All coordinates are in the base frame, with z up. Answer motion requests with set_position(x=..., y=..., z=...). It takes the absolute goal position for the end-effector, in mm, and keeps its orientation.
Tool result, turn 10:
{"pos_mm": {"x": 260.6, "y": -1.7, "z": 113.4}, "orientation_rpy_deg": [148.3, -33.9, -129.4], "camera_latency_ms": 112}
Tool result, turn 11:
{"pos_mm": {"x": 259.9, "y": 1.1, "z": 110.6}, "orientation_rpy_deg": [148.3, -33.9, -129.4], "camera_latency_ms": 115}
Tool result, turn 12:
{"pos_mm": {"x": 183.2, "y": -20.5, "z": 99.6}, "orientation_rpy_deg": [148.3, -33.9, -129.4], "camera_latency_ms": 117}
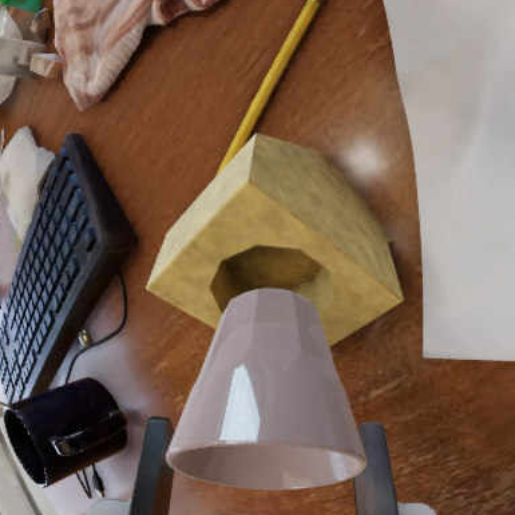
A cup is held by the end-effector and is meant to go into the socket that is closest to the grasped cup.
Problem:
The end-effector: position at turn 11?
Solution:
{"x": 259.9, "y": 1.1, "z": 110.6}

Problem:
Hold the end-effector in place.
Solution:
set_position(x=183.2, y=-20.5, z=99.6)

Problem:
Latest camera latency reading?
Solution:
117 ms
